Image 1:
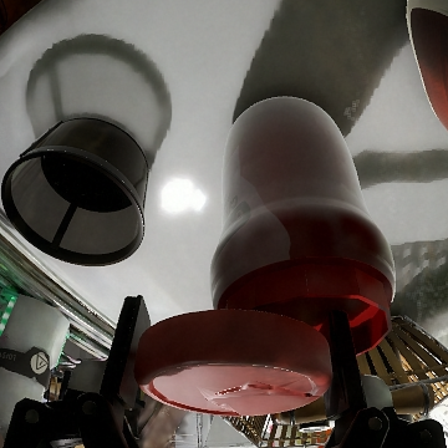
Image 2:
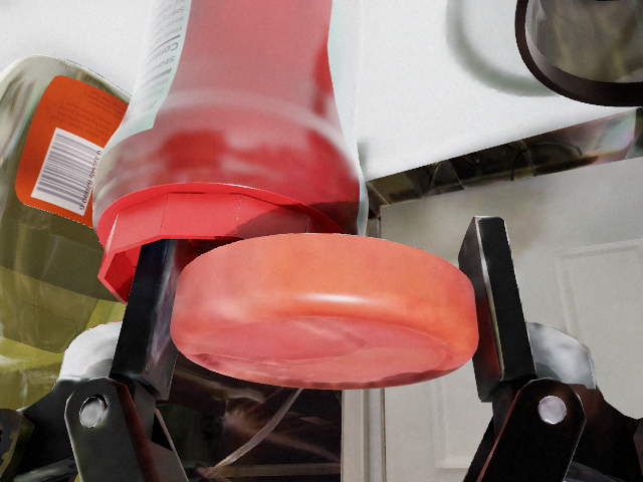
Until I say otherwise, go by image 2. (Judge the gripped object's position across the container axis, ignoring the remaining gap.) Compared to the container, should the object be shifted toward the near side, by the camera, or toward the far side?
Toward the far side, 11.1 mm.

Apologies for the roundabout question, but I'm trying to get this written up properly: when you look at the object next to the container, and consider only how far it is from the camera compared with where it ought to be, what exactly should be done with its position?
Move it farther from the camera

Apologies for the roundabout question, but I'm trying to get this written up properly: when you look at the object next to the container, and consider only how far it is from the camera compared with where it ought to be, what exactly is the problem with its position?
It's too close to the camera

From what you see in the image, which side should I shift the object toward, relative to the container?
The left
